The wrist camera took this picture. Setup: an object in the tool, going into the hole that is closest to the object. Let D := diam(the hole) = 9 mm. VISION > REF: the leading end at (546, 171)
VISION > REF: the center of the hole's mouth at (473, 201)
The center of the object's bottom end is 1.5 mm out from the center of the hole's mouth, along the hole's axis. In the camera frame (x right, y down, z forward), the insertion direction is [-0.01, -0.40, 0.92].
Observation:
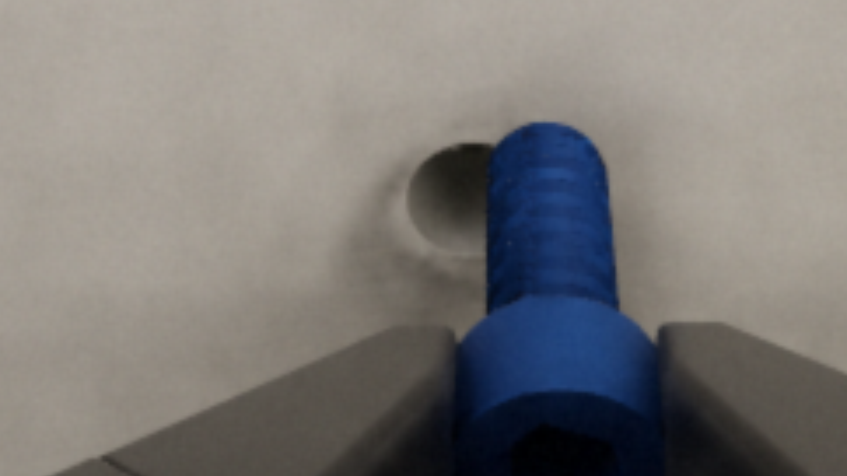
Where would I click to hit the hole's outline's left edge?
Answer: (407, 203)
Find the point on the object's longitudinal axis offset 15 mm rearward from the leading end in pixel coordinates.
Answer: (552, 319)
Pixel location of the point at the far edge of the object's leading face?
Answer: (547, 220)
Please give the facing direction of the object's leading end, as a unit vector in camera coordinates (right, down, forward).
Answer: [0.00, -0.46, 0.89]
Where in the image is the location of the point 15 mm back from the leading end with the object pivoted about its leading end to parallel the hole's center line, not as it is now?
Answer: (555, 305)
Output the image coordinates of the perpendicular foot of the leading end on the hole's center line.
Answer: (473, 213)
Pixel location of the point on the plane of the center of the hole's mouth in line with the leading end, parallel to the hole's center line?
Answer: (545, 159)
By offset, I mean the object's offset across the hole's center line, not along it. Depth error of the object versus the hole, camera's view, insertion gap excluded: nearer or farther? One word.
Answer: nearer
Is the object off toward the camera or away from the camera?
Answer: toward the camera
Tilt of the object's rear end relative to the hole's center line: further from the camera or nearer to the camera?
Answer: further
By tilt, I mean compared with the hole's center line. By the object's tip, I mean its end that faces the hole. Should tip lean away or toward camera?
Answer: away
